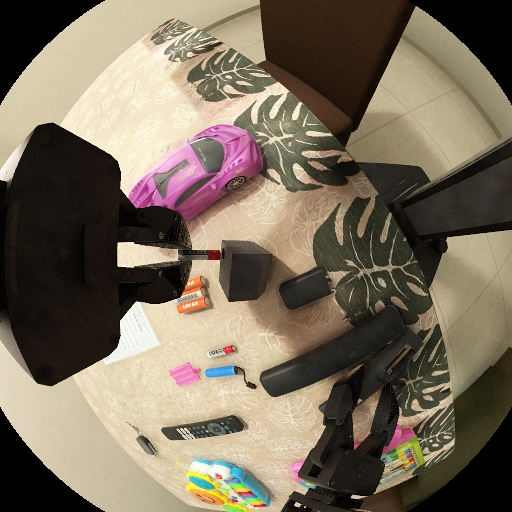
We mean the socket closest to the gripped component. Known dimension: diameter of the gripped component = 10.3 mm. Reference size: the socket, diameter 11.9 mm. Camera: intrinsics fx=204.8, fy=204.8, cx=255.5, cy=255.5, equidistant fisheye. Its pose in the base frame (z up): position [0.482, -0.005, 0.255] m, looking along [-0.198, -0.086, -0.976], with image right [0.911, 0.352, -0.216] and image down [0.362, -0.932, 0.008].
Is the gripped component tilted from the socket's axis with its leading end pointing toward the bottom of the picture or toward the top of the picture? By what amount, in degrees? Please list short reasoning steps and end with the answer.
Leading end at (220, 255)
30 mm back along its center line: (191, 255)
If it were straight, that would be at (191, 255)
The difference has a component of 0.0 px toward the bottom of the picture
At about 1.01 px/mm, that's 0.0 / 1.01 = 0.0 mm
Its tail end leans asin(0.0 / 30) = 0° that way
So: 0°
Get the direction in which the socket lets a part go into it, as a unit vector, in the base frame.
[0.76, 0.30, -0.57]
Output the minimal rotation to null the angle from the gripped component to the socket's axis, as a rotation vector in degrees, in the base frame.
[0, -1, 0]
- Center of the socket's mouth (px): (223, 253)
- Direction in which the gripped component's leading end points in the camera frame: [0.92, 0.00, 0.40]
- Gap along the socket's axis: 3.7 mm
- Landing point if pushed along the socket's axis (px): (224, 255)
